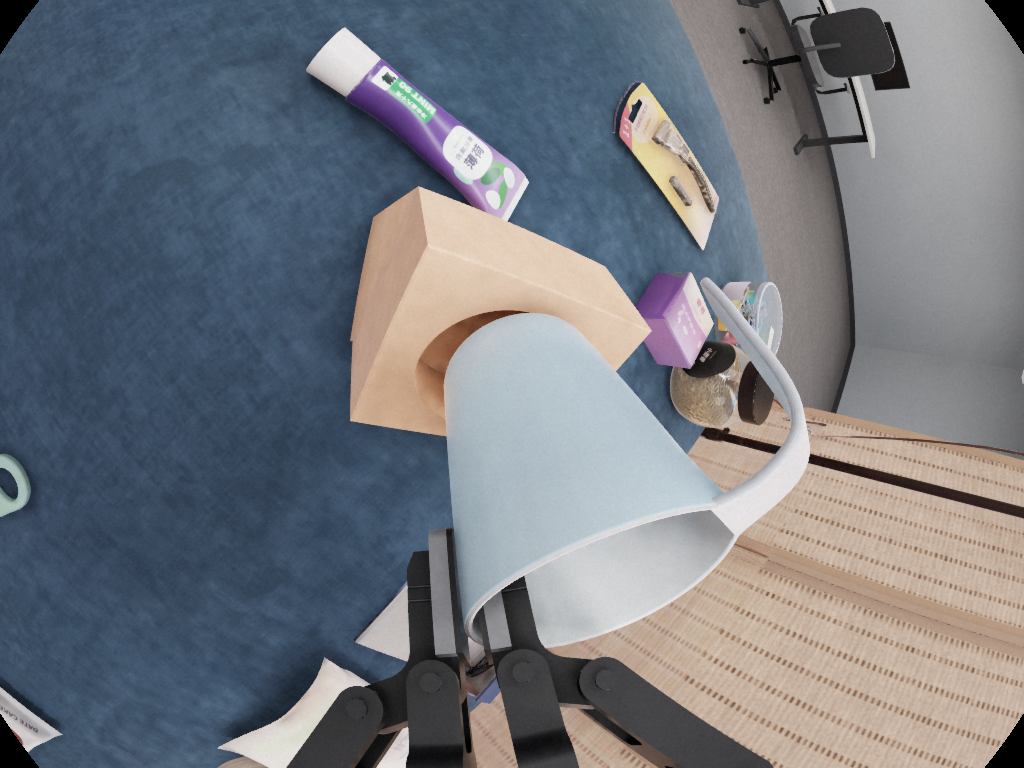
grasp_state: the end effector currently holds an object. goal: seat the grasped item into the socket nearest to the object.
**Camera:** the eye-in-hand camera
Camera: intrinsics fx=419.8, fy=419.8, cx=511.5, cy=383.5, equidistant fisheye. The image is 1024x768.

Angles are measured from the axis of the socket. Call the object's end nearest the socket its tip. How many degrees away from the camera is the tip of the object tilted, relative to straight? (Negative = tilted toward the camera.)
9.5°

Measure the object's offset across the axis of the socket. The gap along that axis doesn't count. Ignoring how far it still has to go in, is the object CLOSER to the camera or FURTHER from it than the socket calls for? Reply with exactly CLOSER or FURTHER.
CLOSER

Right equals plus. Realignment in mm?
-9.9 mm

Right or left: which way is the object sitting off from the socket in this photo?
right
